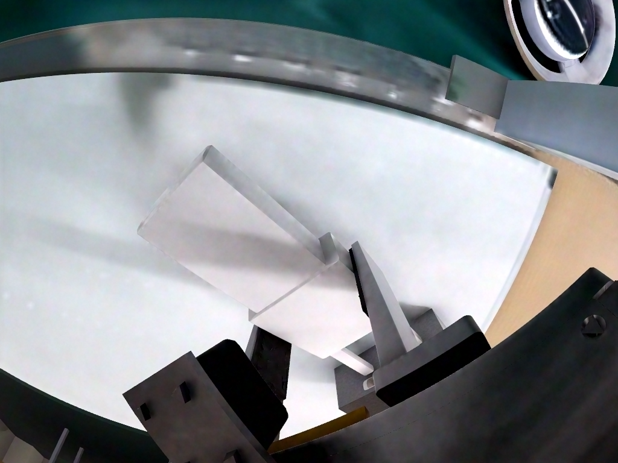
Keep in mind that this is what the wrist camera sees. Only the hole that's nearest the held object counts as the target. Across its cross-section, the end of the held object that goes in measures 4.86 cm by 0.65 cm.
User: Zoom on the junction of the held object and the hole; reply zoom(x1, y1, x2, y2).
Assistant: zoom(210, 143, 530, 463)
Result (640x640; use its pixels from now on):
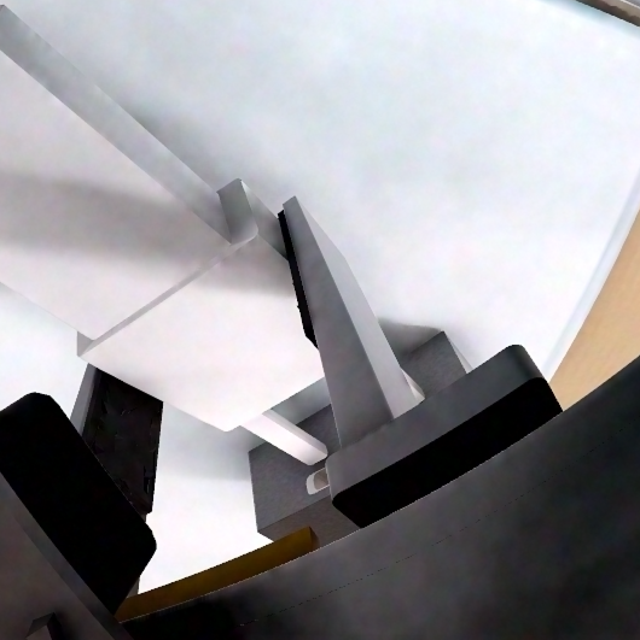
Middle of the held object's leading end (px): (364, 428)
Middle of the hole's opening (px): (374, 449)
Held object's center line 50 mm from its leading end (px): (287, 374)
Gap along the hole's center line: 1 mm
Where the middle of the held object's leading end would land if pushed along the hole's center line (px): (366, 430)
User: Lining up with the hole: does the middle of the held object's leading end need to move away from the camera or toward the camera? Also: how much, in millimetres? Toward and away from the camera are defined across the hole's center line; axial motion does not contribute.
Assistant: Toward, 9 mm
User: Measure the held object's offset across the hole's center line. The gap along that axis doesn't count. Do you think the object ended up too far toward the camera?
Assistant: No
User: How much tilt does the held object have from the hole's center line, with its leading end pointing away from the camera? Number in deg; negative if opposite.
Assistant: 10
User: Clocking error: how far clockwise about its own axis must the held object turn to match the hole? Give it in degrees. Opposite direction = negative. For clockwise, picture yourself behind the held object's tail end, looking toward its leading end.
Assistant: 0
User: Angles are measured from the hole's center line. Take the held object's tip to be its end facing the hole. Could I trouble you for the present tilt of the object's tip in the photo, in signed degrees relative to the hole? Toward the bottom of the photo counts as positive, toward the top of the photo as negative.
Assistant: -4°
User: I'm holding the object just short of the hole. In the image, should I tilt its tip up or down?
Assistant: Down
